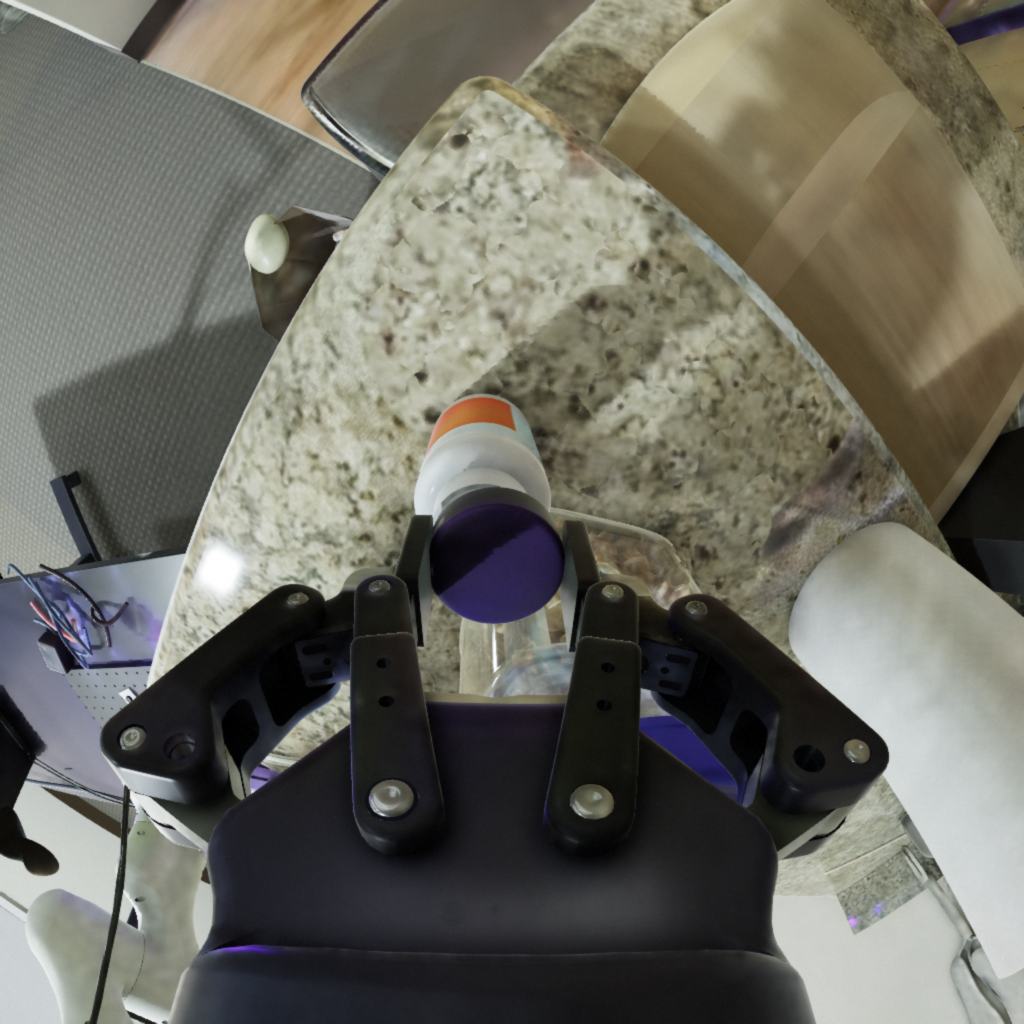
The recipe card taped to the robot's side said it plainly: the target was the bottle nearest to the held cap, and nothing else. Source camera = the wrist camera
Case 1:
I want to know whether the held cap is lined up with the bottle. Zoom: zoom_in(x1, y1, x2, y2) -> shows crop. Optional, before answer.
zoom_in(360, 410, 600, 650)
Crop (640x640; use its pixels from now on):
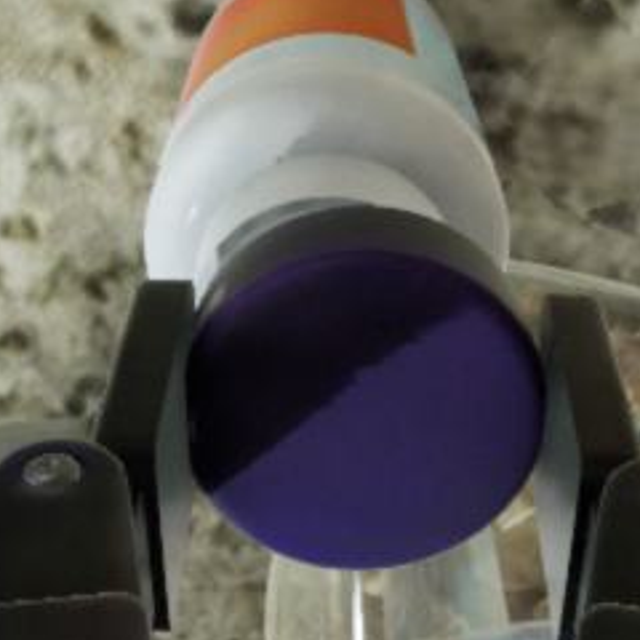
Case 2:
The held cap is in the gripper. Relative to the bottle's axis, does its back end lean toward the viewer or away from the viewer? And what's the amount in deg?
0.2° away
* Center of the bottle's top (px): (327,326)
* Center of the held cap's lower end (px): (359,363)
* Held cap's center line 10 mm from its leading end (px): (363,406)
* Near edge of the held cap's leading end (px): (356,203)
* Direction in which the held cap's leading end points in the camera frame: [-0.07, -0.42, 0.91]
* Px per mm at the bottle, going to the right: 8.2
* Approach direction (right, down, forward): [-0.05, -0.42, 0.91]
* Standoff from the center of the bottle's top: 9.3 mm
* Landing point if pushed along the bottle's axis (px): (357,326)
